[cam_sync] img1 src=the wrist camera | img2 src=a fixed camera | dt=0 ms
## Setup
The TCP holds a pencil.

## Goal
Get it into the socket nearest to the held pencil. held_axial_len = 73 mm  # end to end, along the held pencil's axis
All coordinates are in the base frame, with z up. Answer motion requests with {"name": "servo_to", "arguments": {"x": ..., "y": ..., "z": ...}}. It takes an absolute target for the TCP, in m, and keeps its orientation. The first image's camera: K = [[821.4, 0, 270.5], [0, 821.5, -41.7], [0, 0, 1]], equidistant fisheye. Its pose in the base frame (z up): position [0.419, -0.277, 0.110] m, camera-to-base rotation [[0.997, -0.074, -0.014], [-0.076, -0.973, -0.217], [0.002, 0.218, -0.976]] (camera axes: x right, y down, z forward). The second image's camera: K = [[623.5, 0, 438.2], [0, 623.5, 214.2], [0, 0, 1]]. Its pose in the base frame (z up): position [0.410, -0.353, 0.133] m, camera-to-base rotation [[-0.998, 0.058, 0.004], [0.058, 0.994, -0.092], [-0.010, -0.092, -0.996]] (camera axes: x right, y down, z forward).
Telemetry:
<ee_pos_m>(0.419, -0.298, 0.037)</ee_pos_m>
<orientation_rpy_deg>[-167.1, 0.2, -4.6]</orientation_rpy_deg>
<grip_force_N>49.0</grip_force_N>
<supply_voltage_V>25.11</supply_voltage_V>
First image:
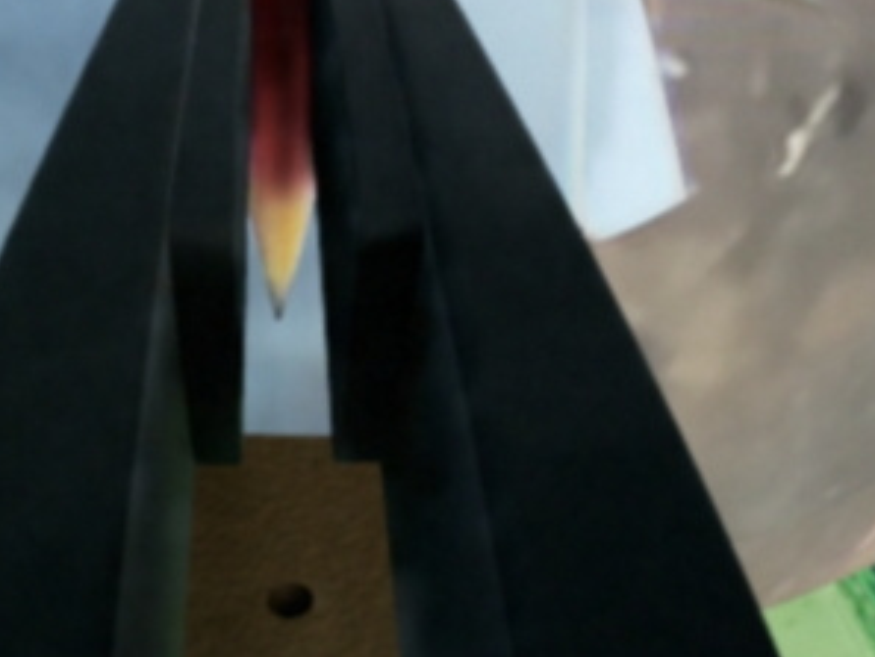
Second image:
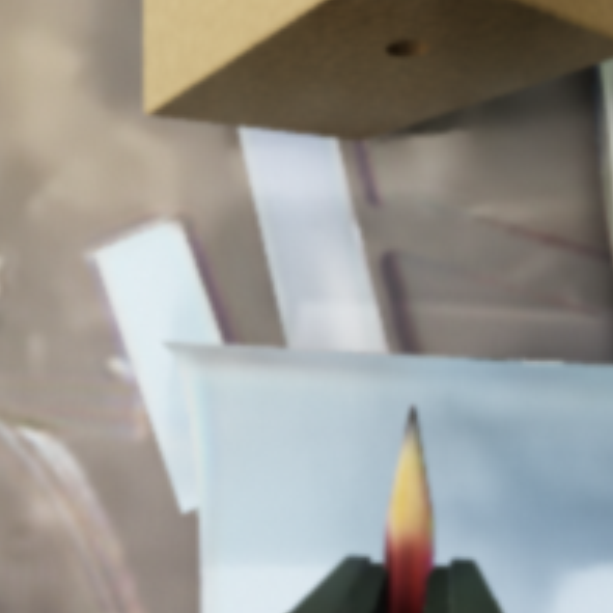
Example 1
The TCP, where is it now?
(0.419, -0.298, 0.037)
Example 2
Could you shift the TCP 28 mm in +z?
{"name": "servo_to", "arguments": {"x": 0.419, "y": -0.298, "z": 0.065}}
